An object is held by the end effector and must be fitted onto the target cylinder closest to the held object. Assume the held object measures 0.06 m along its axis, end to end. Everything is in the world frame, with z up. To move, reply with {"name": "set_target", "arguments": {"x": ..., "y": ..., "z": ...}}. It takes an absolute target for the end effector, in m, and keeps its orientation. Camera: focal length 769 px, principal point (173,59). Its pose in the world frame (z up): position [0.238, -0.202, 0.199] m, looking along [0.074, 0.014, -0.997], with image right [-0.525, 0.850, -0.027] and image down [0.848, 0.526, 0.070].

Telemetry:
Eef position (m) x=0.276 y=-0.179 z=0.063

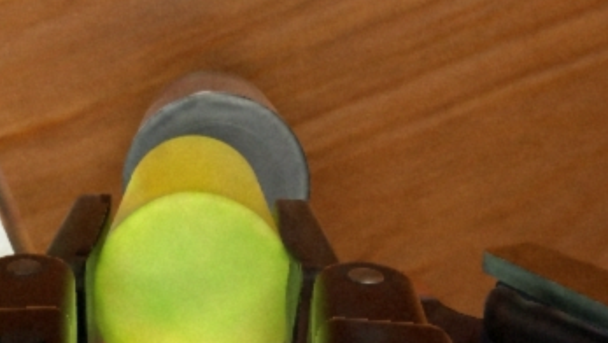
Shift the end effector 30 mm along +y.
{"name": "set_target", "arguments": {"x": 0.276, "y": -0.149, "z": 0.063}}
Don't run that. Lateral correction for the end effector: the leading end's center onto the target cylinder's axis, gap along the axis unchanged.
{"name": "set_target", "arguments": {"x": 0.272, "y": -0.176, "z": 0.063}}
